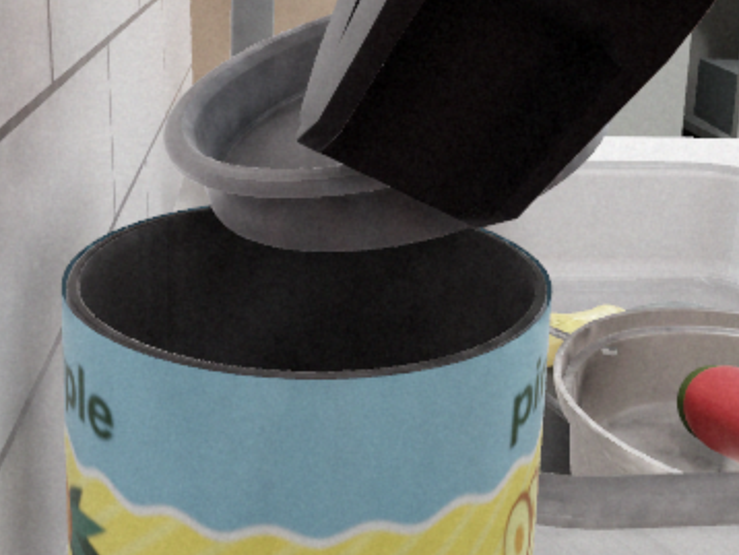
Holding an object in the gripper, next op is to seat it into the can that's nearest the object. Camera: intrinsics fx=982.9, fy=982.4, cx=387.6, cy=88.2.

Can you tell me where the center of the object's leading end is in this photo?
(408, 138)
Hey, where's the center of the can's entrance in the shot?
(312, 267)
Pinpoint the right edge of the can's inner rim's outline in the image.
(535, 275)
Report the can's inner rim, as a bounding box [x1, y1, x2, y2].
[77, 203, 533, 370]
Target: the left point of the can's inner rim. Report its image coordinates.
(86, 260)
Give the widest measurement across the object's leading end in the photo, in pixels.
413 px
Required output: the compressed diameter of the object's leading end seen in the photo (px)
173 px
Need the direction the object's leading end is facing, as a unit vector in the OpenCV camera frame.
[0.23, 0.90, 0.37]
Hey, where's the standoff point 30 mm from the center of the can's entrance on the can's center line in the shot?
(318, 48)
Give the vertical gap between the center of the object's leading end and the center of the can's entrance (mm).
15.3 mm
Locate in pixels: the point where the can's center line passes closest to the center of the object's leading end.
(315, 158)
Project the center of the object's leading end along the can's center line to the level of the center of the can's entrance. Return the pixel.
(403, 239)
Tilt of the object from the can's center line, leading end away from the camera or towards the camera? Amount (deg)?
away, 11.7 degrees
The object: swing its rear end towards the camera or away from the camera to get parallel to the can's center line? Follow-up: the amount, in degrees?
away, 11.7 degrees
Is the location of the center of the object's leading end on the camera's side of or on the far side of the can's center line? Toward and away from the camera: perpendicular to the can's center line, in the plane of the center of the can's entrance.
far side
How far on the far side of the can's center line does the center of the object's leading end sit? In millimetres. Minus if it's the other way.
13.2
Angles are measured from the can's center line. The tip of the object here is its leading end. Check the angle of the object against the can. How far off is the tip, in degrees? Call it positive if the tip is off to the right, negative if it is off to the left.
+15.8°
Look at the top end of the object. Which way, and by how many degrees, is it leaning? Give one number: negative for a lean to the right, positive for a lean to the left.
+15.8°
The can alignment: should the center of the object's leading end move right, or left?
left
